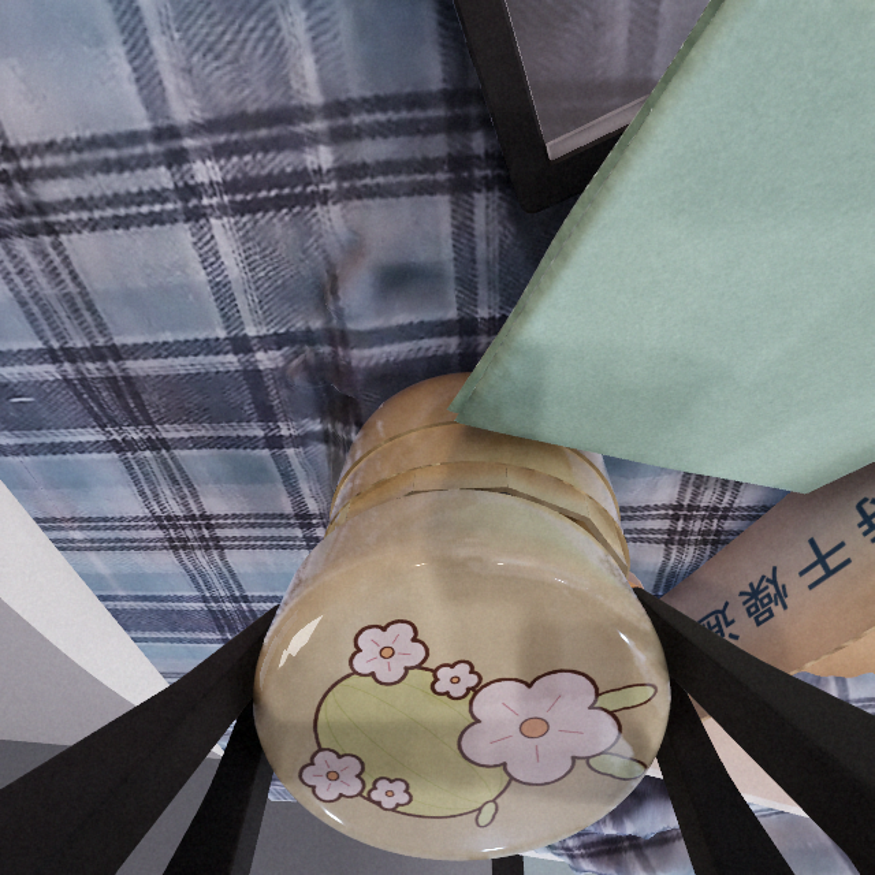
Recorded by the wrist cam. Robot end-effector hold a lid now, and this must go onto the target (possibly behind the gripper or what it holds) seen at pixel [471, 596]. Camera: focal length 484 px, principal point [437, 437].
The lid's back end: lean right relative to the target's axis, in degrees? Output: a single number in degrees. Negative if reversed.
3.8

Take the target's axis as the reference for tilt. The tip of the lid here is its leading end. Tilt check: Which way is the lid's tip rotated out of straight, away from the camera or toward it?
The tip is rotated 16.8° away from the camera.

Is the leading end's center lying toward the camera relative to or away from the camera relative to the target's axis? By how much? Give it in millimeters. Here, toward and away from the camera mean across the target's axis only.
away, 1.0 mm

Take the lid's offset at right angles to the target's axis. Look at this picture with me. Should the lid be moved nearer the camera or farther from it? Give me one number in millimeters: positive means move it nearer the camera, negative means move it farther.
+1.0 mm
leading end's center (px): [457, 651]
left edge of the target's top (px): [324, 591]
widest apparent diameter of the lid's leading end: 361 px
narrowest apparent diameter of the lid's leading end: 285 px
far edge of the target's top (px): [469, 673]
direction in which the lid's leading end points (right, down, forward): [0.00, -0.34, 0.94]
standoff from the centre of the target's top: 12.7 mm
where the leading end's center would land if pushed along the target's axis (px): [459, 599]
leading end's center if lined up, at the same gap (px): [471, 649]
